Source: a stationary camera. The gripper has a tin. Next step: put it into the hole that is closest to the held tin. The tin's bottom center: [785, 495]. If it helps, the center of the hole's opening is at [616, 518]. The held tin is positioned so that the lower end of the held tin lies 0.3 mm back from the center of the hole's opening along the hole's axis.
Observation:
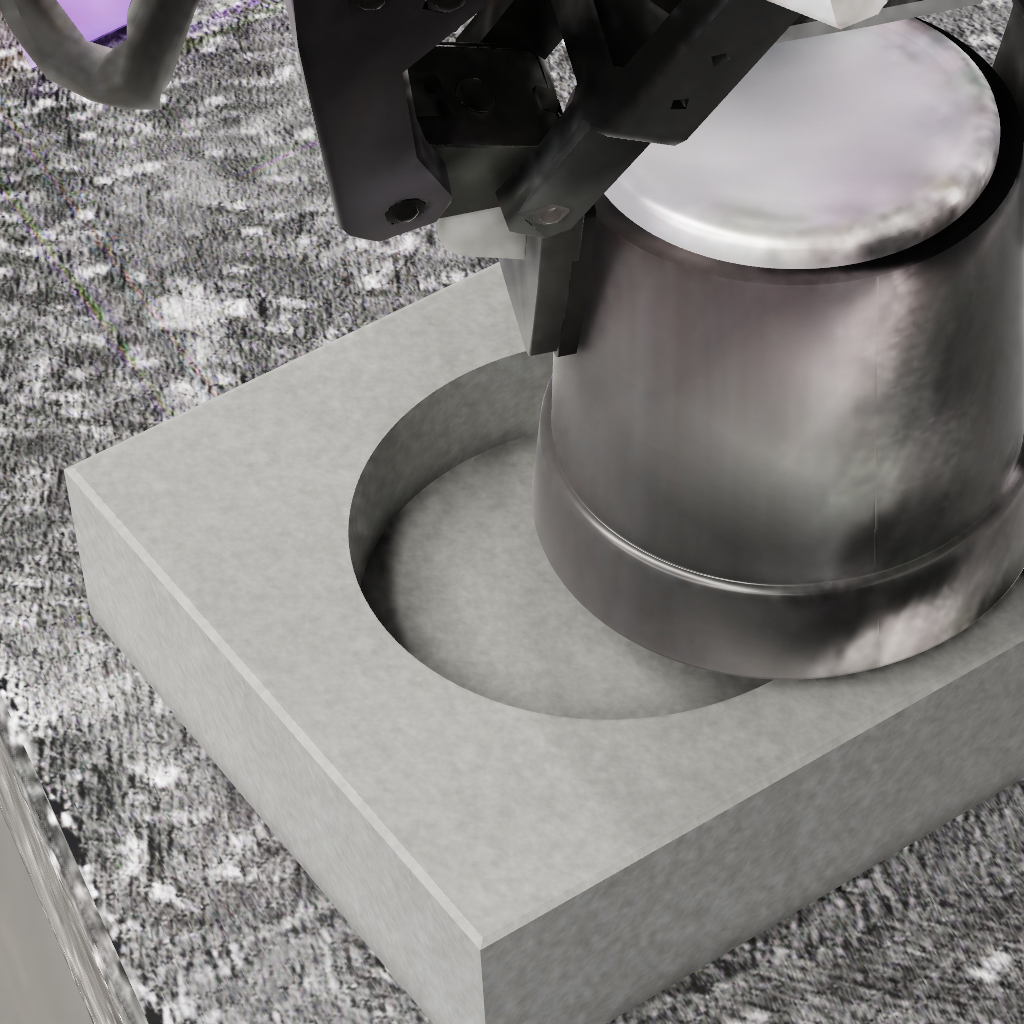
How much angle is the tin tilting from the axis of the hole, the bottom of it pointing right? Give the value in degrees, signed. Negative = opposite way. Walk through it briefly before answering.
Bottom at [785, 495]
50 mm back along its center line: [793, 237]
If it were straight, that would be at [793, 237]
The difference has a component of 0.4 px right
At about 7.3 px/mm, that's 0.4 / 7.3 = 0.1 mm
Its top leans asin(0.1 / 50) = 0° that way
So: 0
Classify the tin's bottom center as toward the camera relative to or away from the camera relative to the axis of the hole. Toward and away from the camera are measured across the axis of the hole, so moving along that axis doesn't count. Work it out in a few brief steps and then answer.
Bottom at [785, 495], hole at [616, 518]
Gap along the axis ≈ 0.3 mm
Pushed straight in, it lands at [785, 496]
Its miss has a component of 22.7 px away from the camera
Scale that way ≈ 4.78 px/mm
Offset = 22.7 / 4.78 = 4.7 mm
So: Away
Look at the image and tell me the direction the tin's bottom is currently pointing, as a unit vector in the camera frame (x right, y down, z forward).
[0.04, 0.71, 0.71]
